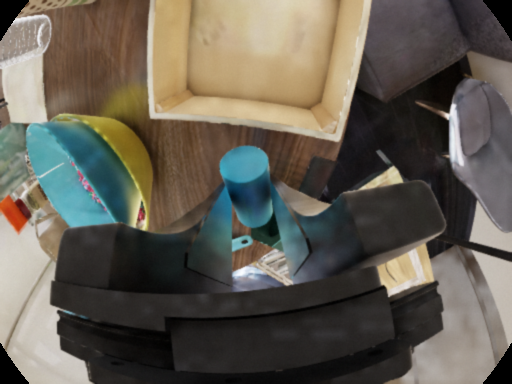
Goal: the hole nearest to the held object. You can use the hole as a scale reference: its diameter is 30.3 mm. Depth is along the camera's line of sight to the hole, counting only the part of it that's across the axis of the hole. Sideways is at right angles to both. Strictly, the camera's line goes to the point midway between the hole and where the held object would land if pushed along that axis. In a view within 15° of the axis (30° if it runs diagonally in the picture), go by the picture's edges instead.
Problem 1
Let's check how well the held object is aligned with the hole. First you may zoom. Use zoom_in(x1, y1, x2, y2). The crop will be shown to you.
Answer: zoom_in(150, 120, 310, 280)
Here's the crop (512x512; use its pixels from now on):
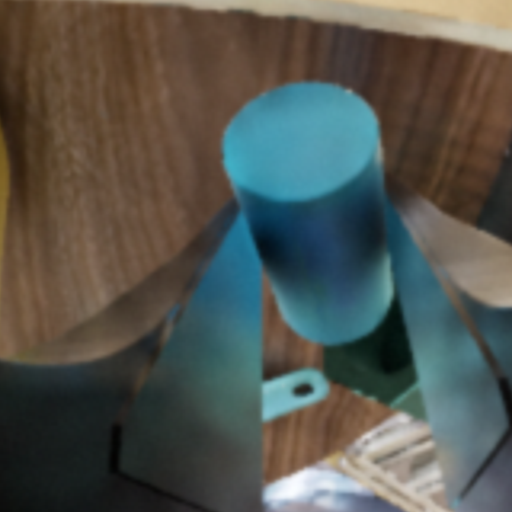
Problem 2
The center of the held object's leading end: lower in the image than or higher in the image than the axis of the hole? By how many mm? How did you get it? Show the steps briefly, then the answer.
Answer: Leading end at (335, 293), hole at (385, 324)
Gap along the axis ≈ 29.6 mm
Pushed straight in, it lands at (385, 327)
Its miss has a component of 2.3 px down in the image
Scale that way ≈ 3.41 px/mm
Offset = 2.3 / 3.41 = 0.7 mm
=> 0.7 mm lower
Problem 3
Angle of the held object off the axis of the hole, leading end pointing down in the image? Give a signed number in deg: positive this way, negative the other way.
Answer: 20
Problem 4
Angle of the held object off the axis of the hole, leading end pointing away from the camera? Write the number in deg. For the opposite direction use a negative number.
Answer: 14
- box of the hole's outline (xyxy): [340, 276, 433, 374]
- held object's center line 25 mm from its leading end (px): (322, 240)
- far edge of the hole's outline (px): (350, 300)
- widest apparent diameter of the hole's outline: 103 px
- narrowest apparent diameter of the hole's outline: 87 px
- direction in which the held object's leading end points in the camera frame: [0.10, 0.56, 0.82]
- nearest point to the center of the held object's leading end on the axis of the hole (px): (335, 290)
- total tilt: 24 degrees
